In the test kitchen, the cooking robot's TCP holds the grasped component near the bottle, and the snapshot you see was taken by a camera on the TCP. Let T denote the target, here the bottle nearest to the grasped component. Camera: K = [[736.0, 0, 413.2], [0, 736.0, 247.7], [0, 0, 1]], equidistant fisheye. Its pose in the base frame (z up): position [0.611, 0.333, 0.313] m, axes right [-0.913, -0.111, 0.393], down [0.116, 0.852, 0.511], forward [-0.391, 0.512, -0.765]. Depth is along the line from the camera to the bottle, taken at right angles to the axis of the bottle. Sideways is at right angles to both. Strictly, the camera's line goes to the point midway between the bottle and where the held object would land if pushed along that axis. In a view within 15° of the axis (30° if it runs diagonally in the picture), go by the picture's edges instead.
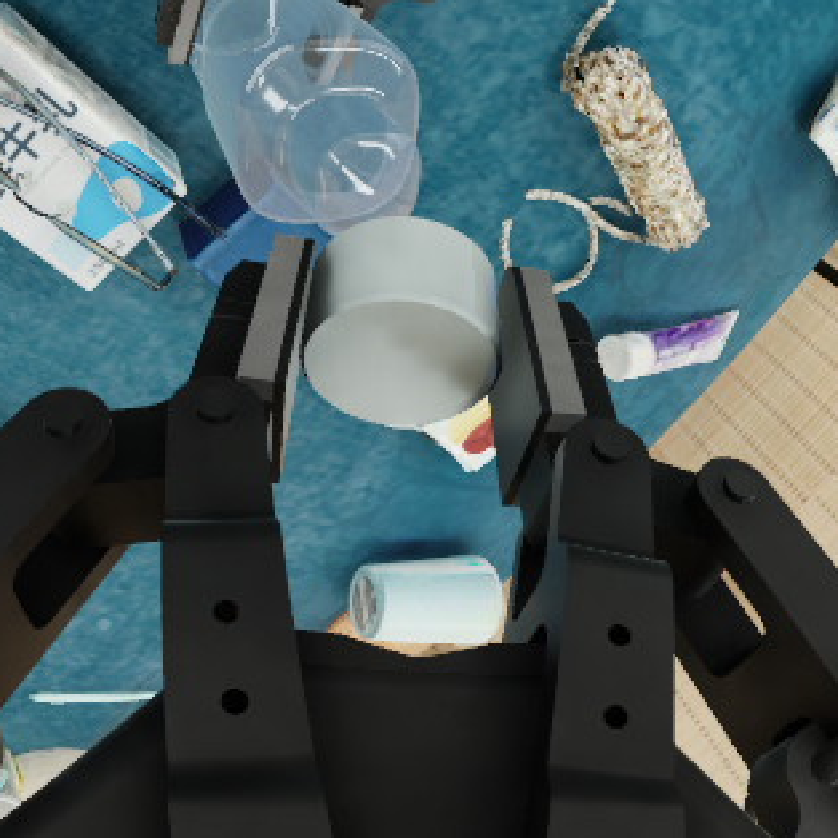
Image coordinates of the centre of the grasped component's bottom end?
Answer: (403, 290)
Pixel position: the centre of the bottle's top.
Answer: (368, 186)
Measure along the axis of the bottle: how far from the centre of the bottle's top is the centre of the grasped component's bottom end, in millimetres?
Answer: 38 mm
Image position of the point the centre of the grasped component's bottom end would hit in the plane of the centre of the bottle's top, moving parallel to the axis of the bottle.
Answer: (337, 194)
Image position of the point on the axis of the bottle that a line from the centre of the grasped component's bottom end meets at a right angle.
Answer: (440, 279)
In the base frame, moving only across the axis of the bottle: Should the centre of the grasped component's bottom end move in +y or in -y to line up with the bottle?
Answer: -y
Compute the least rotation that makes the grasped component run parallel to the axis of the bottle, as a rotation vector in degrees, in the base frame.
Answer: [11, -23, 0]
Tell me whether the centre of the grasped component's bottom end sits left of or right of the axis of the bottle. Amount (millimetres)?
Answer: 7 mm left
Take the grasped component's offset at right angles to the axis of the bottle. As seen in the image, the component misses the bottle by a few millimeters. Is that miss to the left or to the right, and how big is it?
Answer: To the left, 7 mm
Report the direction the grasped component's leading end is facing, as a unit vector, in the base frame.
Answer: [-0.39, -0.19, -0.90]
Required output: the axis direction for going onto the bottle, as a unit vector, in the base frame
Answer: [0.00, 0.00, -1.00]
